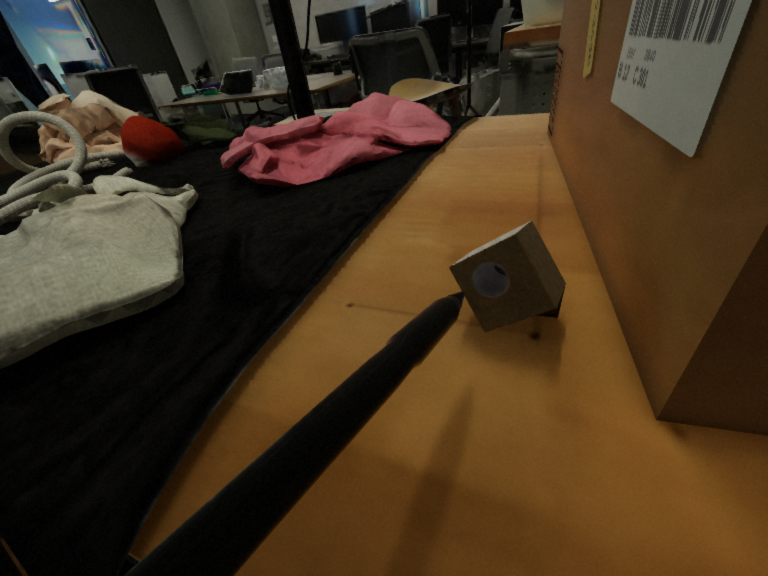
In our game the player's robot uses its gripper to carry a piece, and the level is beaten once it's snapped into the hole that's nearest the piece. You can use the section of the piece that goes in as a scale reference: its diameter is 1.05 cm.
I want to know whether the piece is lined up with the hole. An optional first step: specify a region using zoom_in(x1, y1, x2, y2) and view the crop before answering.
zoom_in(400, 240, 520, 360)
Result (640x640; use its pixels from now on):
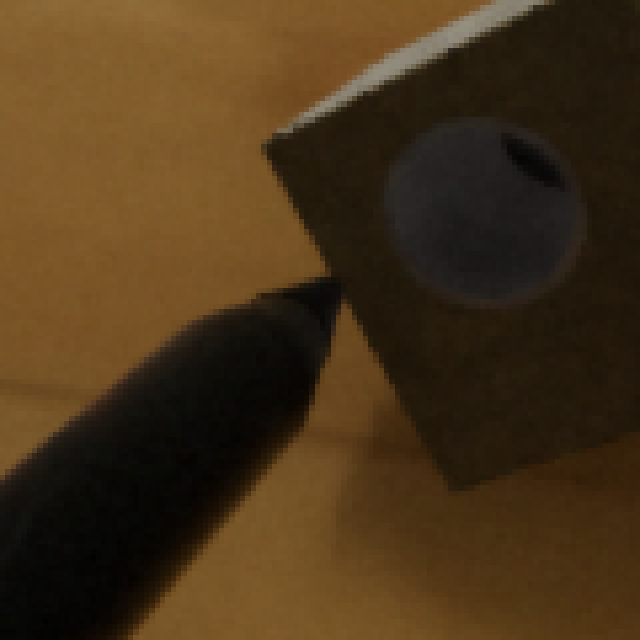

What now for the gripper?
Shift the piece 5.6 mm right. Then guide it straight in.
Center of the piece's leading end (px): [329, 289]
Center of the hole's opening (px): [481, 214]
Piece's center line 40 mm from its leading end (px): [82, 537]
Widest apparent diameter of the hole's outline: 184 px
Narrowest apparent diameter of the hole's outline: 166 px
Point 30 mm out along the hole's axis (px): [350, 349]
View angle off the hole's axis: 23 degrees
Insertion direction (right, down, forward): [0.53, -0.31, 0.79]
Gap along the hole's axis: 18.2 mm
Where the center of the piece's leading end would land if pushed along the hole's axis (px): [409, 215]
